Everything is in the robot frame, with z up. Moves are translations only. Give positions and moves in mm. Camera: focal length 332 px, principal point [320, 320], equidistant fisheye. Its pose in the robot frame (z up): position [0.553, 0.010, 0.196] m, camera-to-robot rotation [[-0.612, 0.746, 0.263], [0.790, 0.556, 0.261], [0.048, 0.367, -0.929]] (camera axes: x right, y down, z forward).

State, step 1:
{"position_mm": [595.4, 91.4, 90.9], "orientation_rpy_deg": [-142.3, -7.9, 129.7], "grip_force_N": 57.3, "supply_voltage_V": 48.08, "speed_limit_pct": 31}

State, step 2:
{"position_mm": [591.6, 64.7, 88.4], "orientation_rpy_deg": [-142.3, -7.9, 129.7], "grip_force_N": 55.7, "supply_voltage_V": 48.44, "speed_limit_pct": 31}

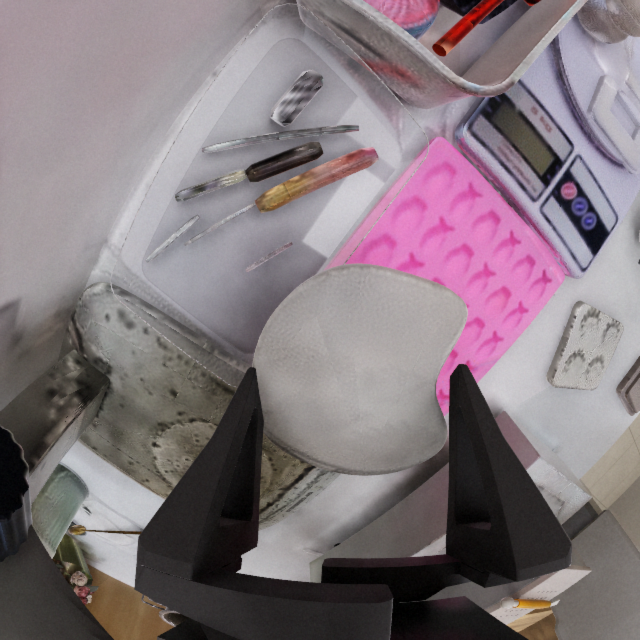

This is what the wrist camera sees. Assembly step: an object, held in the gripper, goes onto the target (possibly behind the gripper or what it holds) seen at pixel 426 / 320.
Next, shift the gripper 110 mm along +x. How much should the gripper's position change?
[110.0, 0.0, 0.0]

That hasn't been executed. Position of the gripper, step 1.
[595.4, 91.4, 90.9]
